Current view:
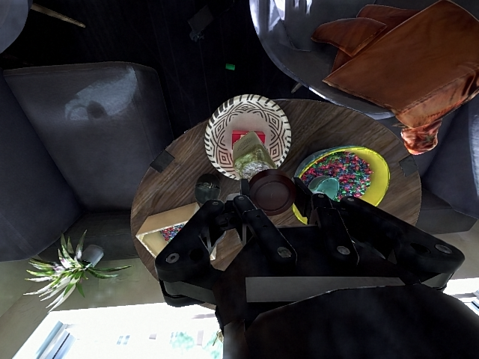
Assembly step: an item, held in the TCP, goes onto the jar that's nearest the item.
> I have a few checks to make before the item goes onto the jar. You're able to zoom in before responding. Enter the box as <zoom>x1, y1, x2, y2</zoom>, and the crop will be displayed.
<zoom>190, 140, 290, 240</zoom>
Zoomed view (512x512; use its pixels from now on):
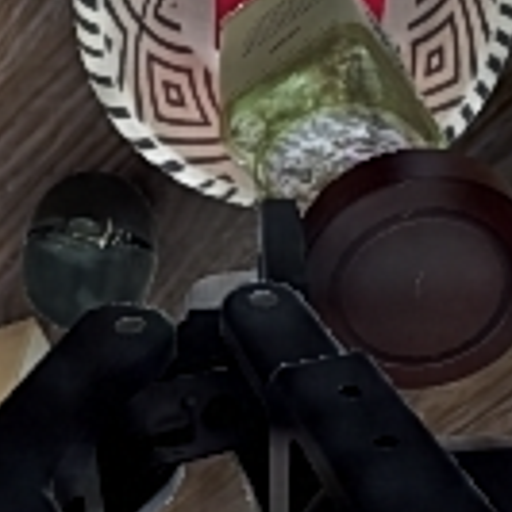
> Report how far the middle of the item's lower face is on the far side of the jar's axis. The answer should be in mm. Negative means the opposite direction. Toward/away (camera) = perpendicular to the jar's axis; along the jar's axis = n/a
3.7
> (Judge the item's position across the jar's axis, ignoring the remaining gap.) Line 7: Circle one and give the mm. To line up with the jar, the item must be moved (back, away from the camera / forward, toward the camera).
Forward, toward the camera, 3.7 mm
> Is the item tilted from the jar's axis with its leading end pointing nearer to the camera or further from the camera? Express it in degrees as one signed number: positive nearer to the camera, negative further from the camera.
0
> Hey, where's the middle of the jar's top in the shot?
[345, 187]
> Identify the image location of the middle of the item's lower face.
[409, 255]
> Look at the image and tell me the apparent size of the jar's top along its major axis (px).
180 px
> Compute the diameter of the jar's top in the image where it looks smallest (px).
155 px
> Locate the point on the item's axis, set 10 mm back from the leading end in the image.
[419, 284]
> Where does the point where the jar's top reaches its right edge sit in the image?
[433, 160]
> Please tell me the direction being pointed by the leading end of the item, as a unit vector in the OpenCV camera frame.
[-0.03, -0.47, 0.88]
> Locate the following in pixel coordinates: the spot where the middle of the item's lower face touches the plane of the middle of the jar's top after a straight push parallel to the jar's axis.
[386, 190]
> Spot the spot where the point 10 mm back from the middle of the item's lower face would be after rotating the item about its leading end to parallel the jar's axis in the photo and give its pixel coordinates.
[420, 284]
